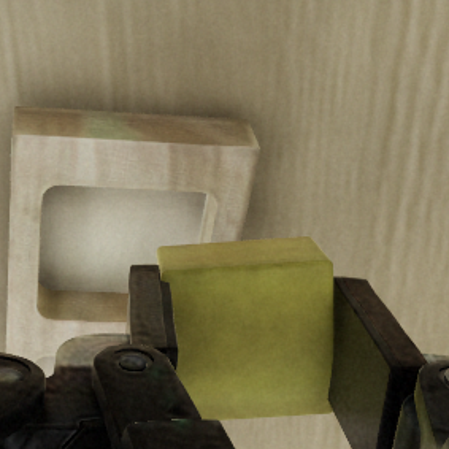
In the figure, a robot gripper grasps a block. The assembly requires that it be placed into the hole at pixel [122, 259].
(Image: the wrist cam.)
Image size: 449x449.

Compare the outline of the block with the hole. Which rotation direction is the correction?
Clockwise

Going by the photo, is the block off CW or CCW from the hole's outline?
It's off 9.2° CCW.

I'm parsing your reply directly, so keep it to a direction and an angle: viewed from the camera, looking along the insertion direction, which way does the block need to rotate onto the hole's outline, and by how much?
clockwise 9.2°

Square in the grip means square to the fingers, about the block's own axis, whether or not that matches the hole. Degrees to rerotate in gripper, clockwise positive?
+7.4°

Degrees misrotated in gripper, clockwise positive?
-7.4°

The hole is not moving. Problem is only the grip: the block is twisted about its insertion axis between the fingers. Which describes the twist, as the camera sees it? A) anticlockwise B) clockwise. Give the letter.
A

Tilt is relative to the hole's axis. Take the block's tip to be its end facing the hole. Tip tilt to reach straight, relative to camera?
18.7° toward the camera.

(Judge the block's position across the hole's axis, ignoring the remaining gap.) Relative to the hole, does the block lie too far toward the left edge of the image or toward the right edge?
It lies too far toward the right edge.

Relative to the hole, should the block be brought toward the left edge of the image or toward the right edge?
It should be brought toward the left edge.

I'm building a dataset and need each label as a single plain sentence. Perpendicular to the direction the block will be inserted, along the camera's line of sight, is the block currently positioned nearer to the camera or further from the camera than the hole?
It is positioned nearer to the camera.

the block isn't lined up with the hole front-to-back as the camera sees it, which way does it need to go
back, away from the camera
